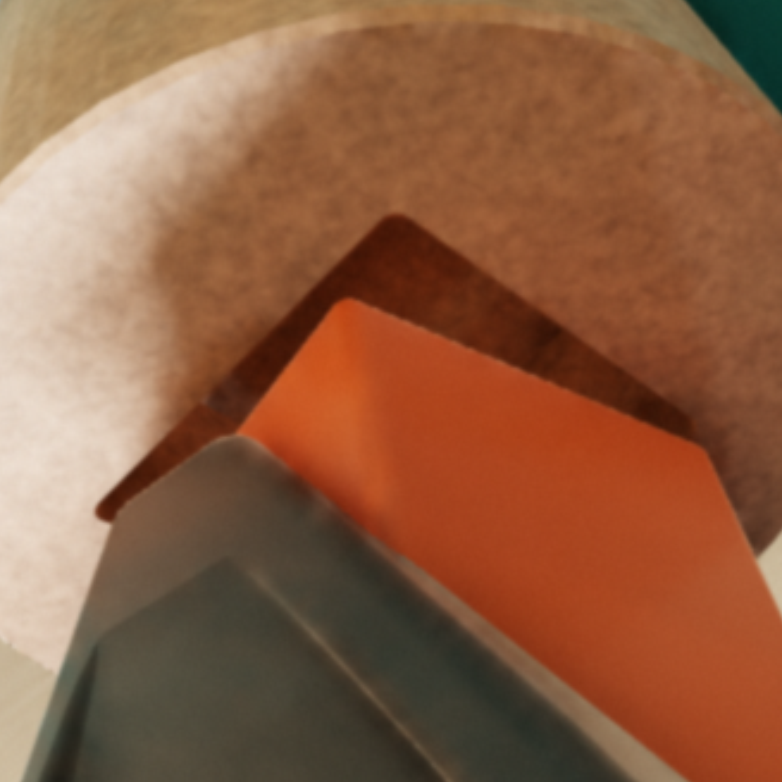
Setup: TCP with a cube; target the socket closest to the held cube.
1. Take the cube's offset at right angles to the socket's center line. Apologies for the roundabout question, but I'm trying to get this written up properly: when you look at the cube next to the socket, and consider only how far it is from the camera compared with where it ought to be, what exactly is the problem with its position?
It's too far from the camera
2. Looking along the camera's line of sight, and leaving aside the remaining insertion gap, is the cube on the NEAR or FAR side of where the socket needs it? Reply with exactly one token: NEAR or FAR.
FAR
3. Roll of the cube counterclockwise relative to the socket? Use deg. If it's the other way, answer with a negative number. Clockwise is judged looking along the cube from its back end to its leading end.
9
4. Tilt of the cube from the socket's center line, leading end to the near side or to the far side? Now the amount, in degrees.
2 degrees to the near side
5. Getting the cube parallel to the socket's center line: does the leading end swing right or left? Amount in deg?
1 degree left
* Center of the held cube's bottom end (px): (405, 515)
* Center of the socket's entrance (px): (400, 469)
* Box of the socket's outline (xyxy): [87, 206, 703, 653]
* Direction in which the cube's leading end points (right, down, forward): [-0.12, -0.67, 0.73]
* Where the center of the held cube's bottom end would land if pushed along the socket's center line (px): (399, 489)
